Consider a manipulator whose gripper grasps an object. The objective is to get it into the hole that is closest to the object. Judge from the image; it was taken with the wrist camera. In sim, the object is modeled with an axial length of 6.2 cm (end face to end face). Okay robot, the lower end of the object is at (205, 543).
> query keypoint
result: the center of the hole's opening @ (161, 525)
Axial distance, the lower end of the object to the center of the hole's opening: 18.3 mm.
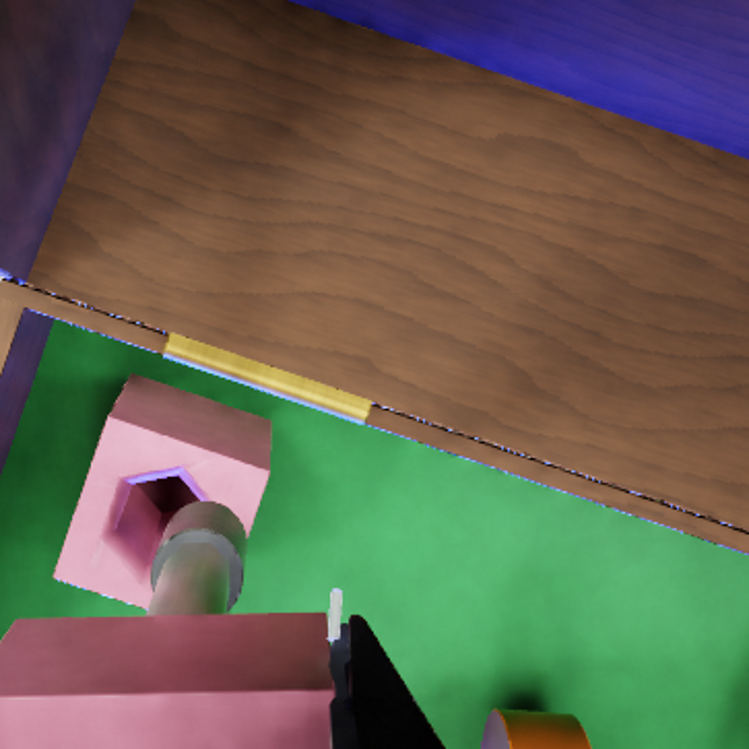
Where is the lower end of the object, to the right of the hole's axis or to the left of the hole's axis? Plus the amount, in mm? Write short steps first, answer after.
Leading end at (205, 543), hole at (161, 525)
Gap along the axis ≈ 18.3 mm
Pushed straight in, it lands at (213, 494)
Its miss has a component of 44.1 px right
Scale that way ≈ 6.63 px/mm
Offset = 44.1 / 6.63 = 6.7 mm
=> 6.7 mm right
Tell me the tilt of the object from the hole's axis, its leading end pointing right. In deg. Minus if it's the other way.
2
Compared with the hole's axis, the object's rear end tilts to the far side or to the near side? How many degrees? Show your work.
If it were straight, the object would be seen about 23° from end-on
It's seen about 16° from end-on
Its rear end leans 23 - 16 = 7° to the near side, so its leading end points to the far side
=> 7 degrees to the near side
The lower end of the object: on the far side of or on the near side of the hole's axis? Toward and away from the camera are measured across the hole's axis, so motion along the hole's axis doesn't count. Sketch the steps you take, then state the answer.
Leading end at (205, 543), hole at (161, 525)
Gap along the axis ≈ 18.3 mm
Pushed straight in, it lands at (213, 494)
Its miss has a component of 41.8 px to the near side
Scale that way ≈ 6.62 px/mm
Offset = 41.8 / 6.62 = 6.3 mm
=> near side
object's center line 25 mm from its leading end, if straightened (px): (189, 635)
